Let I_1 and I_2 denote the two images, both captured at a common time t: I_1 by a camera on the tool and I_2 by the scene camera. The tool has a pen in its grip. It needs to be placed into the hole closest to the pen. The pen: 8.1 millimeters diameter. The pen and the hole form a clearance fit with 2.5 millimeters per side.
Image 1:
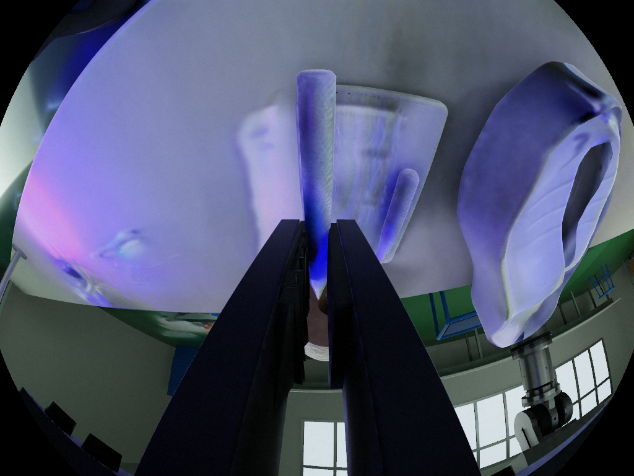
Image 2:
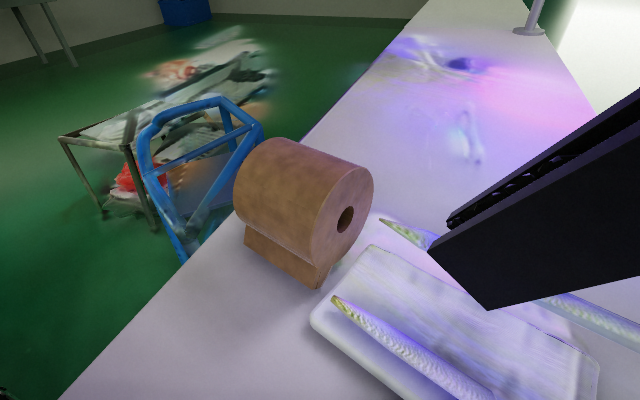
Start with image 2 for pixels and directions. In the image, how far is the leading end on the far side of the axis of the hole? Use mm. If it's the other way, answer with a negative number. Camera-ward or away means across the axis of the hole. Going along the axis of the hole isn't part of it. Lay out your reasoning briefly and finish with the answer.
Image 2: leading end at (379, 218), hole at (345, 219)
Image 1: leading end at (318, 298), hole at (329, 304)
Let g be the gap along the axis, d the offset away from image 2's camera, and s the offset downward in image 2
s ≈ -6.7 mm
In image 2 it looks 12.9 mm out along the axis: 0.91 g + 0.41 d + 0.01 s = 12.9
In image 1 it looks -6.1 mm across the axis (right is positive): -0.78 d + 0.62 s = -6.1
Solving: g = 13.1 mm, d = 2.5 mm
Final answer: 2.5
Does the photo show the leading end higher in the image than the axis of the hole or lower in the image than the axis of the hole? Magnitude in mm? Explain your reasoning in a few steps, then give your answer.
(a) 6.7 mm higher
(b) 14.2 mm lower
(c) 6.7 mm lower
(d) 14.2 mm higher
Leading end at (379, 218), hole at (345, 219)
Gap along the axis ≈ 13.1 mm
Pushed straight in, it lands at (353, 207)
Its miss has a component of 14.7 px up in the image
Scale that way ≈ 2.21 px/mm
Offset = 14.7 / 2.21 = 6.7 mm
Final answer: a
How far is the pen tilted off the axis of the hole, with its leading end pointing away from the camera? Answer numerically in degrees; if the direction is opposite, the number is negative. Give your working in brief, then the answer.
If it were straight, the pen would be seen about 71° from end-on
It's seen about 73° from end-on
Its tail end leans 73 - 71 = 2° away from the camera, so its leading end points toward the camera
Final answer: -2
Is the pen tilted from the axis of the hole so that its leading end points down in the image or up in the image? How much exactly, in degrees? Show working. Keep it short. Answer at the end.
Leading end at (379, 218)
50 mm back along its center line: (502, 276)
If it were straight, that would be at (503, 275)
The difference has a component of 0.5 px down in the image
At about 2.81 px/mm, that's 0.5 / 2.81 = 0.2 mm
Its tail end leans asin(0.2 / 50) = 0° that way
Final answer: 0°
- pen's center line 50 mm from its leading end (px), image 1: (317, 232)
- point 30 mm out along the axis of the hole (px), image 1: (333, 278)
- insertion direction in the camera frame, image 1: [-0.01, 0.64, 0.77]
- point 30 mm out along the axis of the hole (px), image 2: (407, 249)
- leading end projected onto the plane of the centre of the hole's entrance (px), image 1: (318, 308)
